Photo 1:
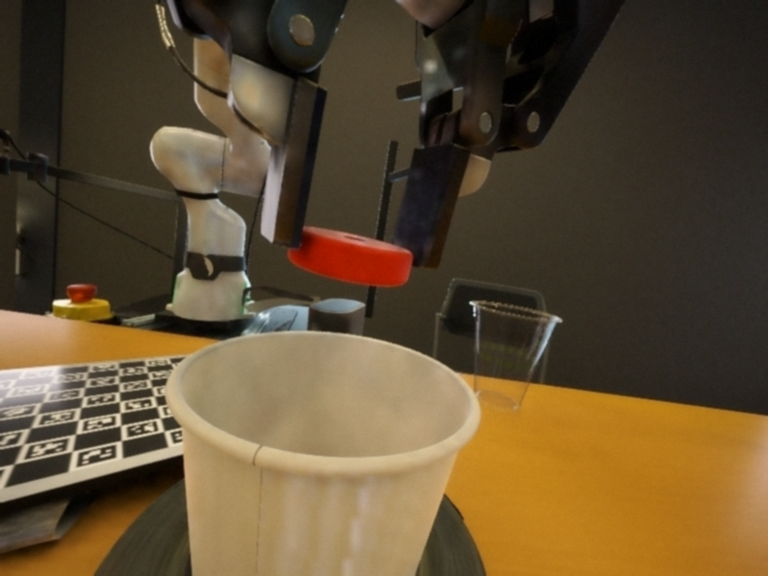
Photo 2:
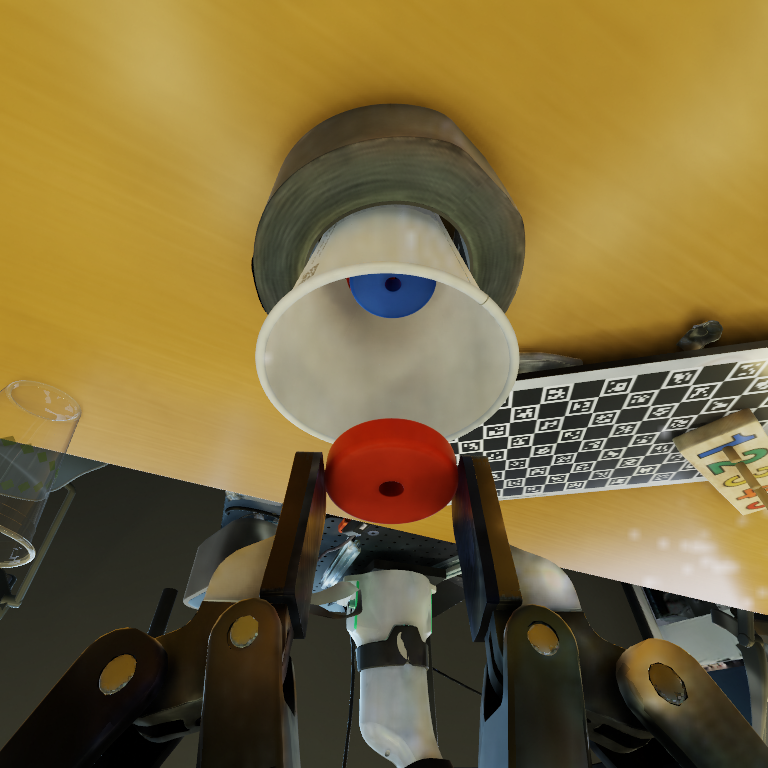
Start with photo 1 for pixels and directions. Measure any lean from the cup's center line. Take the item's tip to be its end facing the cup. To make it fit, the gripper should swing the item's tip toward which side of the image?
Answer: Right

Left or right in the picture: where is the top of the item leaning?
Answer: Right

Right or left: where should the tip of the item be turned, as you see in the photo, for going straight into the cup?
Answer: right

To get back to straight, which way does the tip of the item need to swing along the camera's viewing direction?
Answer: Toward the camera

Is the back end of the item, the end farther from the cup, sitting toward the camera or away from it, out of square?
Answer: Toward the camera

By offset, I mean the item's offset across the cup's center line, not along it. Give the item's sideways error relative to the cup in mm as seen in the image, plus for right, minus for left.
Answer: -0.6 mm

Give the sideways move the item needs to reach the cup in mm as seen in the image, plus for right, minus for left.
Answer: +0.6 mm
